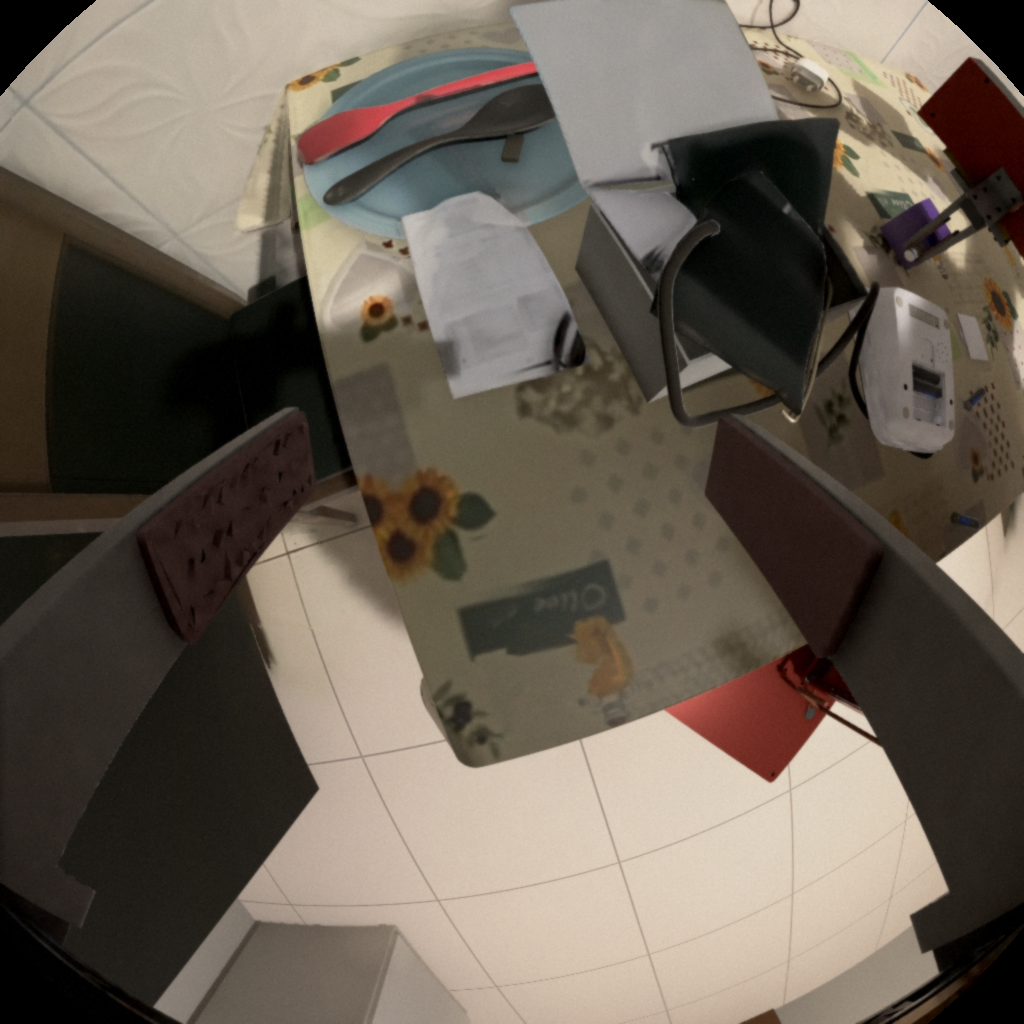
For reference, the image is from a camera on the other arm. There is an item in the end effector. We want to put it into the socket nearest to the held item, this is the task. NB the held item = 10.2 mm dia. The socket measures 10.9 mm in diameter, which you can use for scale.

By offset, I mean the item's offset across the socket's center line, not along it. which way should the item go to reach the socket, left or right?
right
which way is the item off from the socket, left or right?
left
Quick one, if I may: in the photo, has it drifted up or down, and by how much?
Down, 4.3 mm
